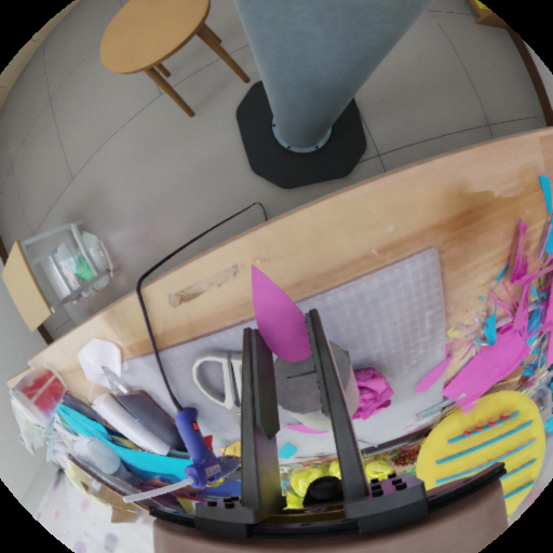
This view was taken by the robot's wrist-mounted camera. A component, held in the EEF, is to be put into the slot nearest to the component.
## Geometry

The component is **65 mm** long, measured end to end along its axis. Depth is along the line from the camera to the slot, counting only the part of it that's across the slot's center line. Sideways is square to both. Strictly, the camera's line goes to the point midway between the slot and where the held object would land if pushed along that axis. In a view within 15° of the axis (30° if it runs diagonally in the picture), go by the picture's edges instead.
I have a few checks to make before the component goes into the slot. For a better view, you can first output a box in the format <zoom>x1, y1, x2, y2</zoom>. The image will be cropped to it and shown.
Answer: <zoom>210, 260, 370, 420</zoom>
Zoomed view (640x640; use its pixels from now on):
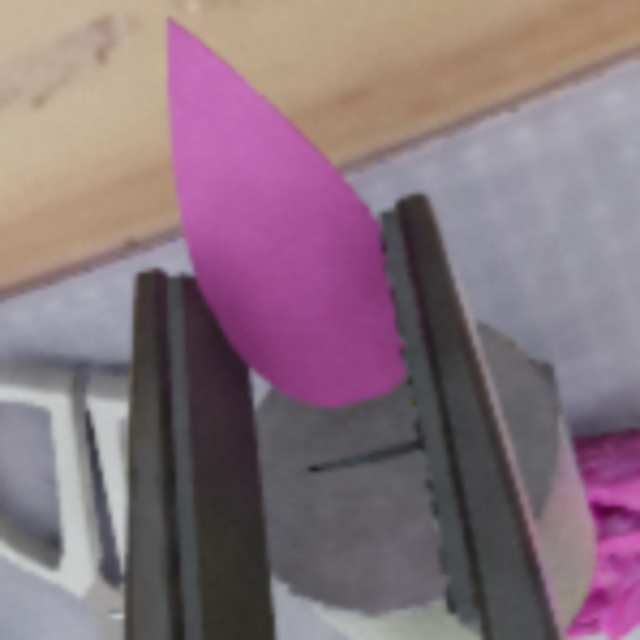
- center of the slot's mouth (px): (389, 452)
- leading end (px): (360, 399)
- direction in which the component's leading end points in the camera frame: [0.38, 0.83, 0.40]
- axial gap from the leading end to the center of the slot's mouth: 13.7 mm
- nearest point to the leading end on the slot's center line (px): (362, 414)
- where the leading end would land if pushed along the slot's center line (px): (387, 438)
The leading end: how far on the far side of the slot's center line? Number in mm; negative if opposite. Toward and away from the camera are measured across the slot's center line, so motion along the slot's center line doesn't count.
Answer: 2.4
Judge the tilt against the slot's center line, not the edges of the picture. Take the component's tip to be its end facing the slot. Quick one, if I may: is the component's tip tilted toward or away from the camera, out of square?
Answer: Toward
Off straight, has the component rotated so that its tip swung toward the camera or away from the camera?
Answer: Toward the camera
